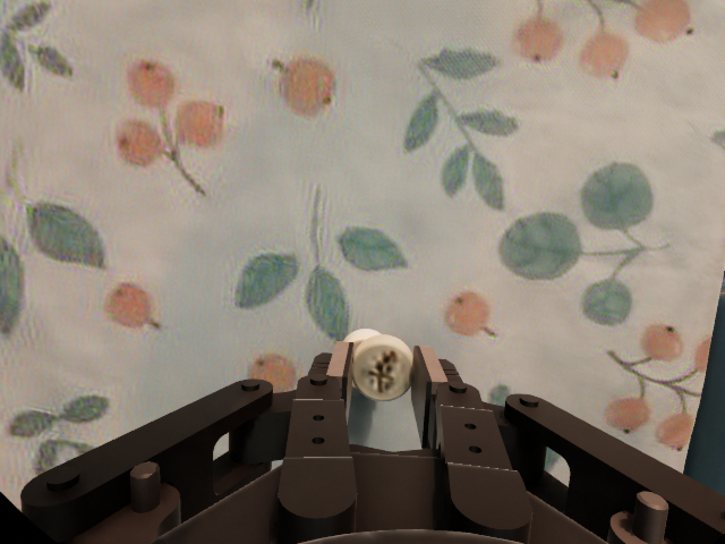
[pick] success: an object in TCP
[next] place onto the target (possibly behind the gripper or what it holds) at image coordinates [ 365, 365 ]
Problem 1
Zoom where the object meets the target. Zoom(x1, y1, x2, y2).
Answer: zoom(290, 280, 430, 420)
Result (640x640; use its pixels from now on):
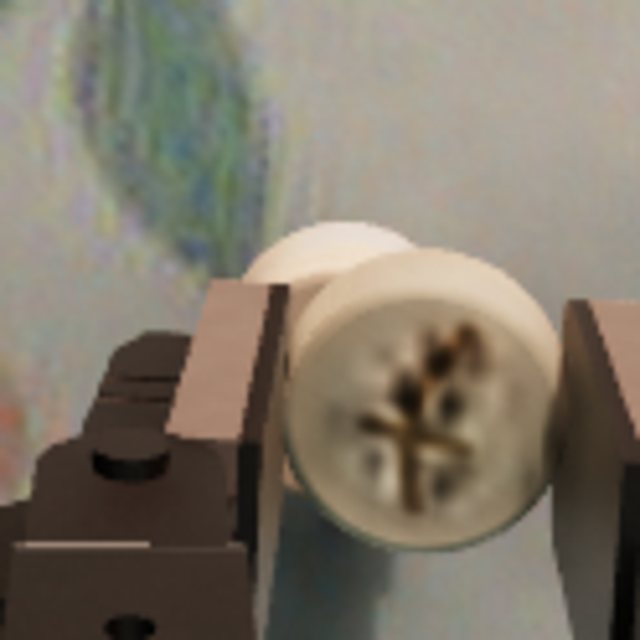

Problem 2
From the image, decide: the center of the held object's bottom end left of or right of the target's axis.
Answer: Right

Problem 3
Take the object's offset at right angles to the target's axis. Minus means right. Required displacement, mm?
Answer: 7 mm

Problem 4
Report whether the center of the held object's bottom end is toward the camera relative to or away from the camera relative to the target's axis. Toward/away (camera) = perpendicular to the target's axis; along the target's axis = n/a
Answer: Toward

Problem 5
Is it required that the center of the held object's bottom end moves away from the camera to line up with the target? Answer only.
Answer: Yes

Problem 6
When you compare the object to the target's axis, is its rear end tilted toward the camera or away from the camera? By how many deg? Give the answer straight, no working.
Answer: Away, 3°

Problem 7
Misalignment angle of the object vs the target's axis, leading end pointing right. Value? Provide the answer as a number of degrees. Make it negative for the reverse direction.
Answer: -1

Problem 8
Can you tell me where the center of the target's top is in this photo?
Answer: (342, 390)

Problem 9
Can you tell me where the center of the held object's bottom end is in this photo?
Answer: (422, 376)

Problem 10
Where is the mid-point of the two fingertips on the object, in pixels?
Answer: (423, 432)

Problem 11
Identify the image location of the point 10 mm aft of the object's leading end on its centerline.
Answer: (424, 423)

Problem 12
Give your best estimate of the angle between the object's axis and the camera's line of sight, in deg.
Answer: 22°

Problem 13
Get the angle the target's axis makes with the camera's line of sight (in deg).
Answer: 19°

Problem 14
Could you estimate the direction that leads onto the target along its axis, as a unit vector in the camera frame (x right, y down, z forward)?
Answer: [0.05, -0.12, 0.99]

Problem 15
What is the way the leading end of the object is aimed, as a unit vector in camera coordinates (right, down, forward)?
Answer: [0.04, -0.17, 0.98]

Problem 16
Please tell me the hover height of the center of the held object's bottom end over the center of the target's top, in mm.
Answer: 14 mm

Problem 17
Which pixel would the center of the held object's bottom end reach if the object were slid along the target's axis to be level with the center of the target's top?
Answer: (423, 326)

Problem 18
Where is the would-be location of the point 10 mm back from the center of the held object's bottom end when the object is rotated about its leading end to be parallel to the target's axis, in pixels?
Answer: (422, 417)
